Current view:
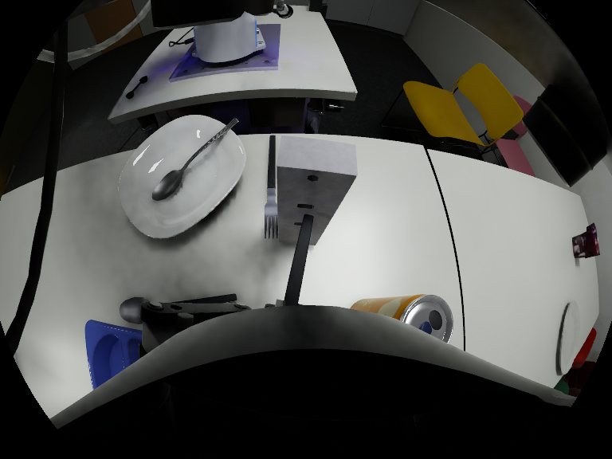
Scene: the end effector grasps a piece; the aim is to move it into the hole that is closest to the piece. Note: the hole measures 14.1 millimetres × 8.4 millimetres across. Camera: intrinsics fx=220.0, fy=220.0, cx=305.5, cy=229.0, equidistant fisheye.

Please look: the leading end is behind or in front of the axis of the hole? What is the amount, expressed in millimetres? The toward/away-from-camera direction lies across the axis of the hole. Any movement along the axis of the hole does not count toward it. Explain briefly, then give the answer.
Leading end at [309, 214], hole at [305, 206]
Gap along the axis ≈ 5.5 mm
Pushed straight in, it lands at [309, 209]
Its miss has a component of 2.7 px away from the viewer
Scale that way ≈ 0.48 px/mm
Offset = 2.7 / 0.48 = 5.6 mm
Answer: 5.6 mm behind

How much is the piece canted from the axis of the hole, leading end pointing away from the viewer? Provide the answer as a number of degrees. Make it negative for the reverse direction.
4

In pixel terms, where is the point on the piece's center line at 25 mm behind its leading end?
[303, 241]

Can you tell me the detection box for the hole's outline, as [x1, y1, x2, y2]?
[297, 203, 314, 208]

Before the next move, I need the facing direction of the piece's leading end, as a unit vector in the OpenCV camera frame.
[0.19, -0.90, 0.39]

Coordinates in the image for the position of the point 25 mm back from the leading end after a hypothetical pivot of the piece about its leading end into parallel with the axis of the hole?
[307, 243]
